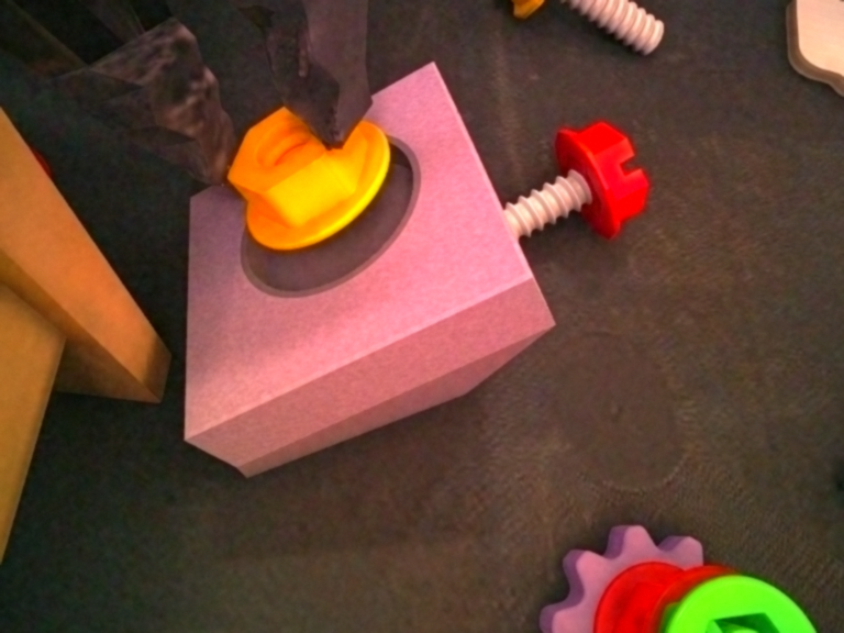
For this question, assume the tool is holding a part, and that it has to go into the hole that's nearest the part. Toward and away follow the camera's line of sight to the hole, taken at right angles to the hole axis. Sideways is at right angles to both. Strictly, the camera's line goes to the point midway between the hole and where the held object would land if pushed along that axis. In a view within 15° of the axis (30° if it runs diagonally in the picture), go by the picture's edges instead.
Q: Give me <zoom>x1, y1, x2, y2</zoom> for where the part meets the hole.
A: <zoom>160, 20, 490, 350</zoom>
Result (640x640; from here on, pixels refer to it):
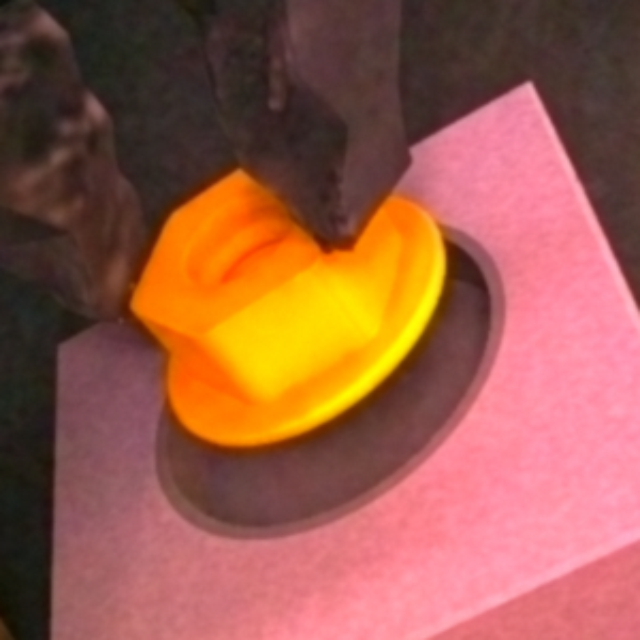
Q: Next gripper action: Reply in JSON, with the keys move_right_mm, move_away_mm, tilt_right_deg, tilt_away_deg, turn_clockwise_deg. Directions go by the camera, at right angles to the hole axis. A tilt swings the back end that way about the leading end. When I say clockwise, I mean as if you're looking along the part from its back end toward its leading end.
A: {"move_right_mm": -2.0, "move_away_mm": -3.7, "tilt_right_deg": 0, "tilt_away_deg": -2, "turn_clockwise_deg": 0}
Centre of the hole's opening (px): (322, 369)
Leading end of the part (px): (307, 322)
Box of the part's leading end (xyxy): [175, 206, 449, 451]
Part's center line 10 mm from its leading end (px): (254, 255)
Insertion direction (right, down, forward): [0.41, 0.51, 0.76]
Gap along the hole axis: 3.2 mm
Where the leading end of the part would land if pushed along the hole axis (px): (323, 342)
